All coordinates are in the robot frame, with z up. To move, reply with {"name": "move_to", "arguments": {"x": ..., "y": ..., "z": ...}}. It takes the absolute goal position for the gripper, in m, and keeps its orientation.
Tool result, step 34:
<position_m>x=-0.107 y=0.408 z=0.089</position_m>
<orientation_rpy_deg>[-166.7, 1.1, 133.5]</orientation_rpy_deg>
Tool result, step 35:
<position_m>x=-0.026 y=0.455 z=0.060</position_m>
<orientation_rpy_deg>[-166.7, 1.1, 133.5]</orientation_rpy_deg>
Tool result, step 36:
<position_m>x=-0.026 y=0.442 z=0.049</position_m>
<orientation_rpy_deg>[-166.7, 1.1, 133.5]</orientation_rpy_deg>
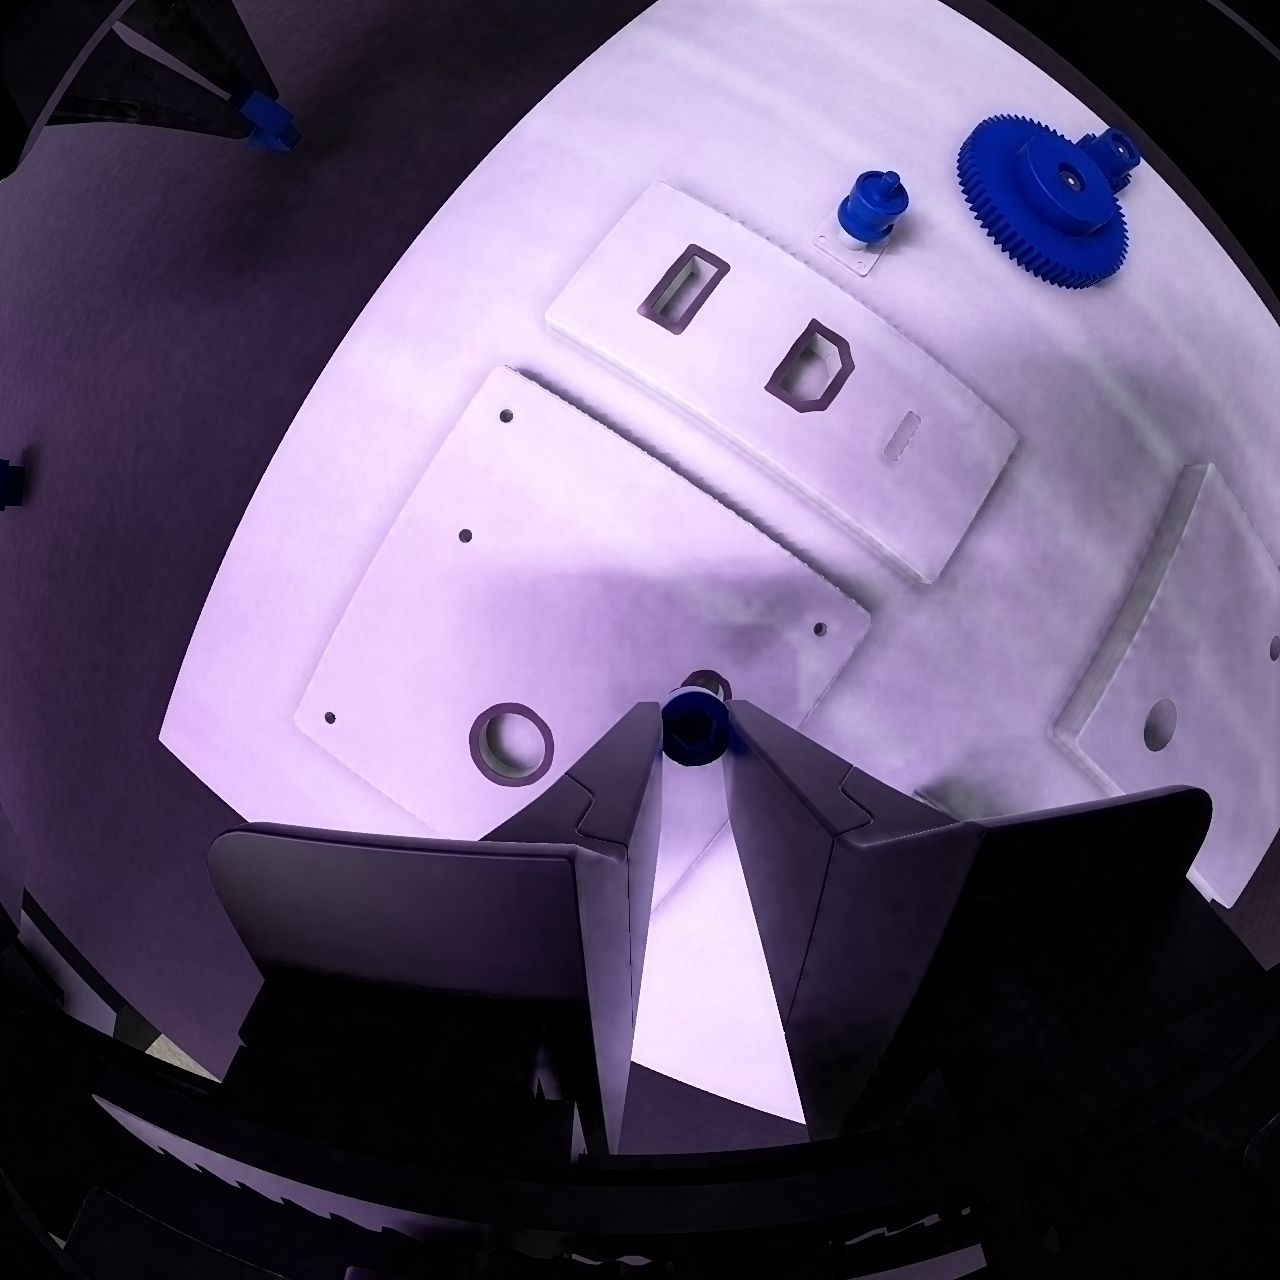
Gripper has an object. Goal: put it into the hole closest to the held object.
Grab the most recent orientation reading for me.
[-166.7, 1.1, 133.5]
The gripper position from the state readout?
x=-0.026 y=0.442 z=0.049
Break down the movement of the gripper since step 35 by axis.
x=0.000 y=-0.013 z=-0.011
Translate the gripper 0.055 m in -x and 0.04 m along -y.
{"name": "move_to", "arguments": {"x": -0.081, "y": 0.402, "z": 0.049}}
